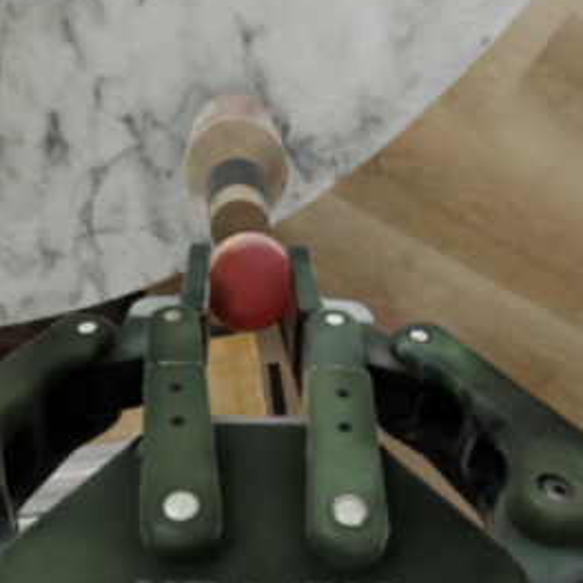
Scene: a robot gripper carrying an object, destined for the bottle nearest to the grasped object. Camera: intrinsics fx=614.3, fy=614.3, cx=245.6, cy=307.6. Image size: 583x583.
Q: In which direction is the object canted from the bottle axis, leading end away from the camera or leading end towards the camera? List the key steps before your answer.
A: Leading end at (249, 273)
10 mm back along its center line: (250, 281)
If it were straight, that would be at (250, 287)
The difference has a component of 5.1 px towards the camera
At about 3.16 px/mm, that's 5.1 / 3.16 = 1.6 mm
Its tail end leans asin(1.6 / 10) = 9° that way, so its leading end points away from the camera
Answer: Away
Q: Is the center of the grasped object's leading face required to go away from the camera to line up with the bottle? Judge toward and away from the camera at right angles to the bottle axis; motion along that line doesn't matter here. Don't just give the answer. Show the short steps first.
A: Leading end at (249, 273), bottle at (239, 228)
Gap along the axis ≈ 34.4 mm
Pushed straight on, it lands at (245, 234)
Its miss has a component of 6.5 px away from the camera
Scale that way ≈ 2.69 px/mm
Offset = 6.5 / 2.69 = 2.4 mm
Answer: No
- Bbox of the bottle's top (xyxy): [210, 199, 270, 256]
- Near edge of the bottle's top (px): (237, 199)
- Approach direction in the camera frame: [-0.03, -0.45, 0.89]
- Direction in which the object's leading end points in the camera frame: [-0.04, -0.30, 0.95]
